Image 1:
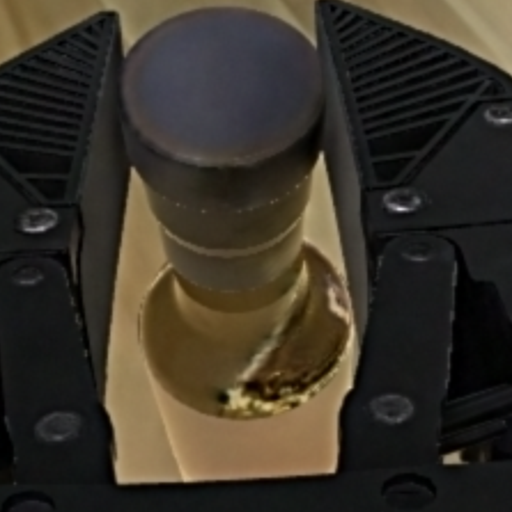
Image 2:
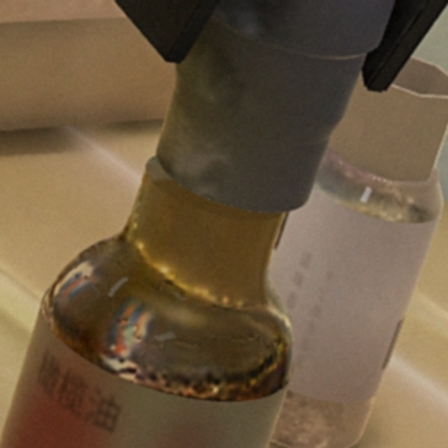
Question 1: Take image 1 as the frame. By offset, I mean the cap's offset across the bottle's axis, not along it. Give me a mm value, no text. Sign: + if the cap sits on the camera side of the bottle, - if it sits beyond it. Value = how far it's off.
-3.0
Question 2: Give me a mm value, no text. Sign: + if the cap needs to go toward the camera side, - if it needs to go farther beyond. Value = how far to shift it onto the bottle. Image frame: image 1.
3.0
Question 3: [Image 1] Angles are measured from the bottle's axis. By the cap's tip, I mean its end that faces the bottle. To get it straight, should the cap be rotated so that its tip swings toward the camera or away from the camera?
Away from the camera
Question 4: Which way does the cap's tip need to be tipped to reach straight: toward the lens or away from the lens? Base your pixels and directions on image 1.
Away from the lens, by 2°.
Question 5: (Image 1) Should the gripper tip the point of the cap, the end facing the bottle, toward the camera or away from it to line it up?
Away from it
